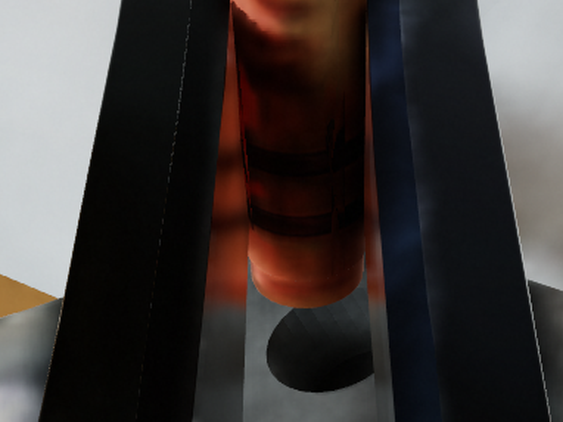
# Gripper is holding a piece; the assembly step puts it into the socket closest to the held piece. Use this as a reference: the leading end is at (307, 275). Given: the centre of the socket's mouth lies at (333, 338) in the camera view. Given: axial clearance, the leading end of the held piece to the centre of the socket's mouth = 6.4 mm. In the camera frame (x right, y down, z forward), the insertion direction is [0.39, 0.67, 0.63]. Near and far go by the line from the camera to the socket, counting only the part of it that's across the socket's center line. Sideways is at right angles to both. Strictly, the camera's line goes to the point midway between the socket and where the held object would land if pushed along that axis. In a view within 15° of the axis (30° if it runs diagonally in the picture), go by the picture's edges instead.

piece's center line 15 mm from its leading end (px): (302, 148)
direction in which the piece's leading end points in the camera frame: [0.04, 0.71, 0.70]
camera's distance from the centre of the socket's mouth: 8.9 cm
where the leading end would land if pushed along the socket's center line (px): (334, 318)
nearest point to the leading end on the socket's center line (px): (305, 295)
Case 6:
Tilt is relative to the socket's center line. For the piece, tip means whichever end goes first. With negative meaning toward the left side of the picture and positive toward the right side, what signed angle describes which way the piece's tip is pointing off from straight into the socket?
-19°
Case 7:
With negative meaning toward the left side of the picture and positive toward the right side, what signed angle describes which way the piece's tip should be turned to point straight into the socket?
+19°
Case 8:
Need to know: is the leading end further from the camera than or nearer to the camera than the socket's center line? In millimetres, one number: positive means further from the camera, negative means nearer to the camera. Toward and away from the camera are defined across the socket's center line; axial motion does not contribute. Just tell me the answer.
+2
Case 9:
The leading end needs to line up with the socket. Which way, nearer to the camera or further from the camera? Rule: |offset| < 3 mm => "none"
none
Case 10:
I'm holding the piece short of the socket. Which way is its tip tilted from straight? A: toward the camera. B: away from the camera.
B
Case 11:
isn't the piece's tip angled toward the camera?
no
